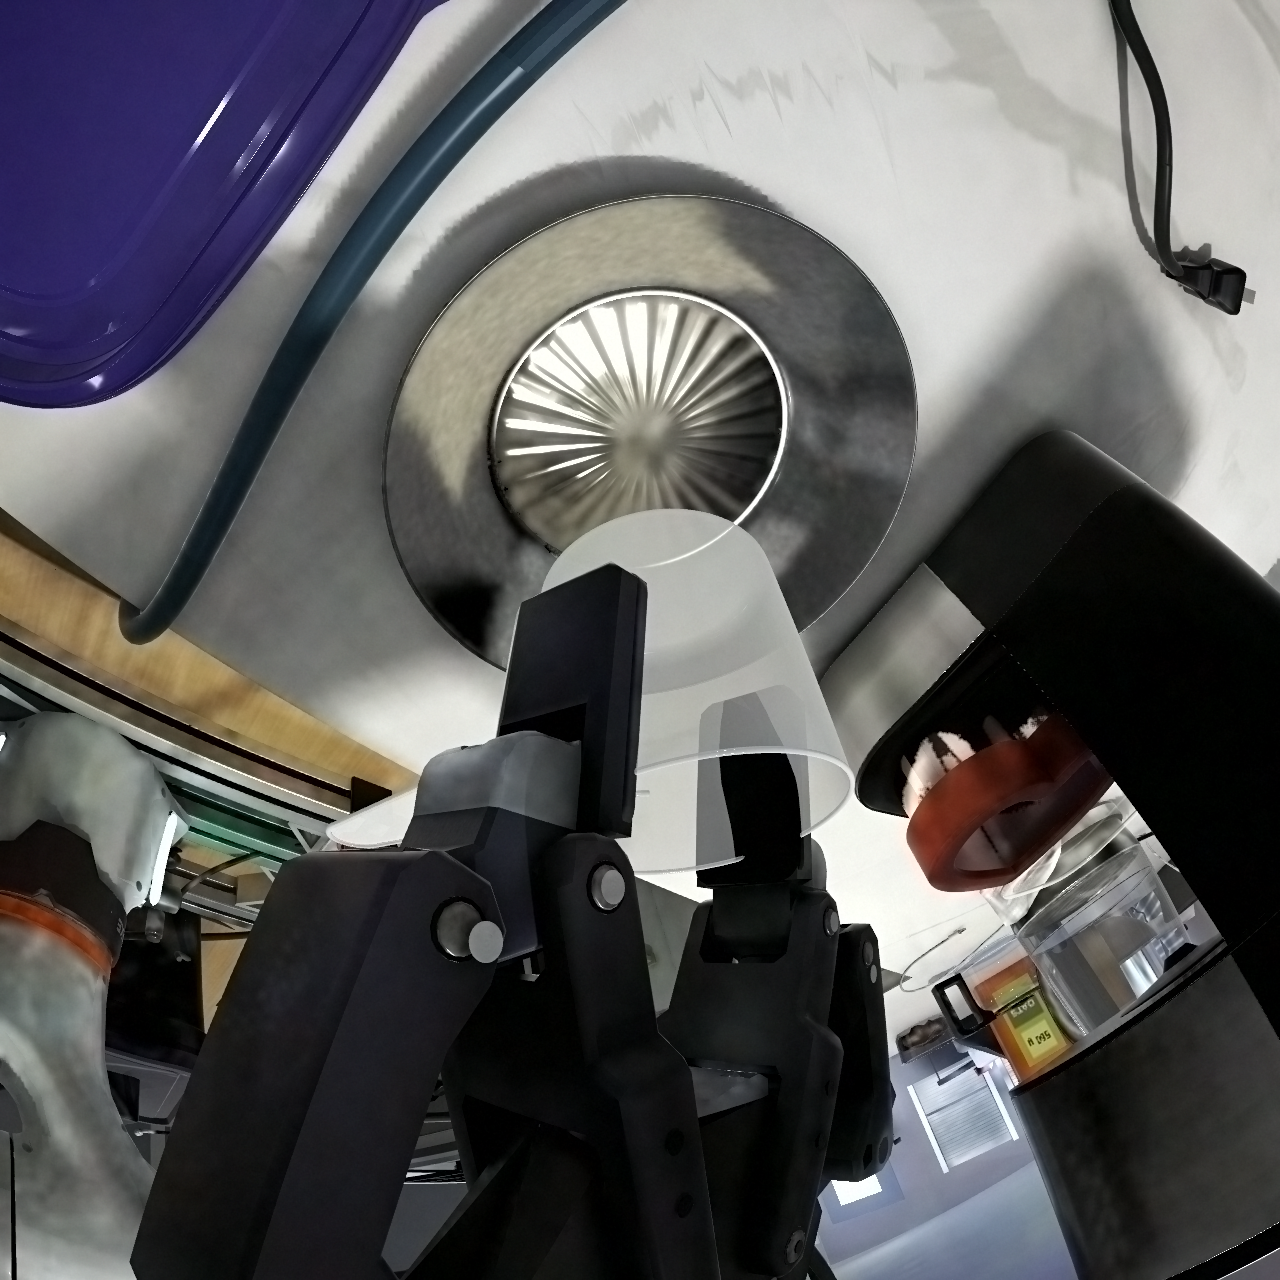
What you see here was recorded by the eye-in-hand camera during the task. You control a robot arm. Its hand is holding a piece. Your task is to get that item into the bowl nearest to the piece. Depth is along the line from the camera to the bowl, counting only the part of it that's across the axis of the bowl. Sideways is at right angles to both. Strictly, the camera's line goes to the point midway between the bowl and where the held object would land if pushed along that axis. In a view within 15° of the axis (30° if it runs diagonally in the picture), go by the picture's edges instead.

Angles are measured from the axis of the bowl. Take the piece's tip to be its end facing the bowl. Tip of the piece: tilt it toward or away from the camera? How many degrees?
Away, 8°
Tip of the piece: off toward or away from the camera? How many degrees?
Toward, 8°
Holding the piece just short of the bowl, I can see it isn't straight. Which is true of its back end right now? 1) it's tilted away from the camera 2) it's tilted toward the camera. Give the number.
1
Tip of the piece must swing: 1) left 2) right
1
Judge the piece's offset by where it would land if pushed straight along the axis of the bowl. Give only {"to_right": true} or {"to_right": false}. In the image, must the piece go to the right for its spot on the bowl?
{"to_right": true}
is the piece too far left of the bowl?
yes
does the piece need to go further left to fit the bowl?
no
